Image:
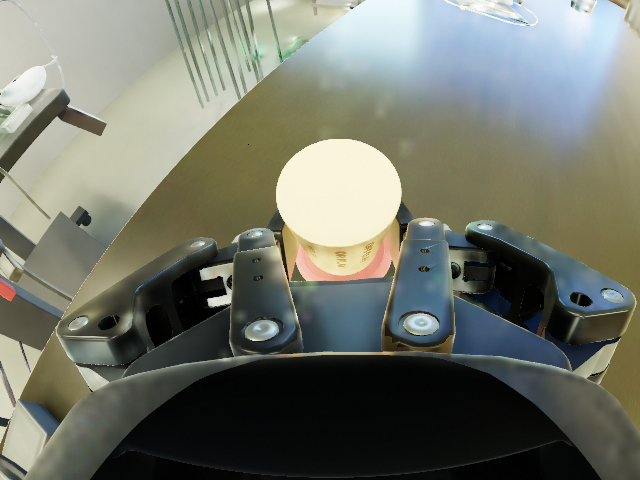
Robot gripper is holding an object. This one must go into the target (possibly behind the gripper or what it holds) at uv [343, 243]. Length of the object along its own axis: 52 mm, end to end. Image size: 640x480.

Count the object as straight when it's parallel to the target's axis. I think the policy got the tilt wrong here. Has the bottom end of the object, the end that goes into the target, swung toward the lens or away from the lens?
away
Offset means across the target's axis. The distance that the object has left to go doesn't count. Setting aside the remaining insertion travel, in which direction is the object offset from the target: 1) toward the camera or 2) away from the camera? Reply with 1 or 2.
1
